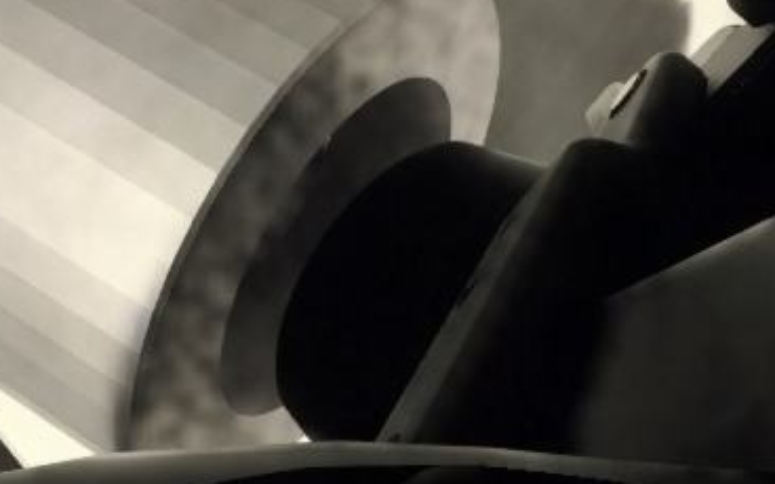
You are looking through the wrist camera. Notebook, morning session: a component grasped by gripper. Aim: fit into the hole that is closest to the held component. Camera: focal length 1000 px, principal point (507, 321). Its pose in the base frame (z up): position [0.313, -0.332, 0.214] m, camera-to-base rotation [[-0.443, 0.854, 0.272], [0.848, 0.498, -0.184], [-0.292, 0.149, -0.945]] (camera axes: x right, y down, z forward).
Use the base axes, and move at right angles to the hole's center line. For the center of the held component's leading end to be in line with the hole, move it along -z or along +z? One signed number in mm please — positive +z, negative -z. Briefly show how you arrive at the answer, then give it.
Move toward the bottom of the picture ≈ -0.8 mm, along [0.95, 0.00, 0.30]
Move to the far side ≈ 3.4 mm, along [0.30, 0.00, -0.95]
z: -0.8 × 0.3 + 3.4 × -0.95 = -3.5 mm
Answer: -3.5

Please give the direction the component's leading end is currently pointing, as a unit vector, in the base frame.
[0.01, -0.98, -0.19]

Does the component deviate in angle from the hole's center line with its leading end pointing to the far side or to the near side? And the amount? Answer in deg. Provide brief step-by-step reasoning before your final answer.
If it were straight, the component would be seen about 73° from end-on
It's seen about 62° from end-on
Its tail end leans 73 - 62 = 11° to the near side, so its leading end points to the far side
Answer: 11 deg to the far side

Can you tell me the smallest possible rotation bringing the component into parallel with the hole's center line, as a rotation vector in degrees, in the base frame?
[-11, 0, -1]

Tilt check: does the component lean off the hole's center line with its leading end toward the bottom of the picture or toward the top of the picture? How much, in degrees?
3 deg up

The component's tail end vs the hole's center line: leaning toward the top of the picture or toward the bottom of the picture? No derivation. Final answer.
Down

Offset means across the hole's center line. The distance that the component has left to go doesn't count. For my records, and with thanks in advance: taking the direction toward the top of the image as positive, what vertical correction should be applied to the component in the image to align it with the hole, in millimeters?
+0.8 mm

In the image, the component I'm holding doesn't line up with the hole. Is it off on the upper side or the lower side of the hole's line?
lower

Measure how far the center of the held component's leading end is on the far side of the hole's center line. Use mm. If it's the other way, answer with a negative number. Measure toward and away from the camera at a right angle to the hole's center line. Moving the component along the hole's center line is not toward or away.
-3.4

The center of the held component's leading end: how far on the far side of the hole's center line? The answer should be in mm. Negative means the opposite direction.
-3.4

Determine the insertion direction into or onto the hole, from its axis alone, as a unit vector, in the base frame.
[0.00, -1.00, 0.00]

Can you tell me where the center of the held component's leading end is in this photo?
(392, 285)

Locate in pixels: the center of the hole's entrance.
(347, 252)

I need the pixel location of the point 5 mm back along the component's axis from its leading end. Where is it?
(417, 302)

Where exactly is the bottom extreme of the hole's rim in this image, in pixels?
(249, 416)

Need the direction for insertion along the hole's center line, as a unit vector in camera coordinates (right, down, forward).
[-0.85, -0.50, 0.18]

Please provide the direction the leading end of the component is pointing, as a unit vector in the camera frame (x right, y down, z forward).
[-0.78, -0.51, 0.36]

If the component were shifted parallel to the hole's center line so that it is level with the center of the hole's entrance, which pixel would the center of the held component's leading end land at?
(337, 252)

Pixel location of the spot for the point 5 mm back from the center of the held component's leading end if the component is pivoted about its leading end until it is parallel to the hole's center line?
(420, 302)

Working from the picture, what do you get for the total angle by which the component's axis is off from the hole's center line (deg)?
11
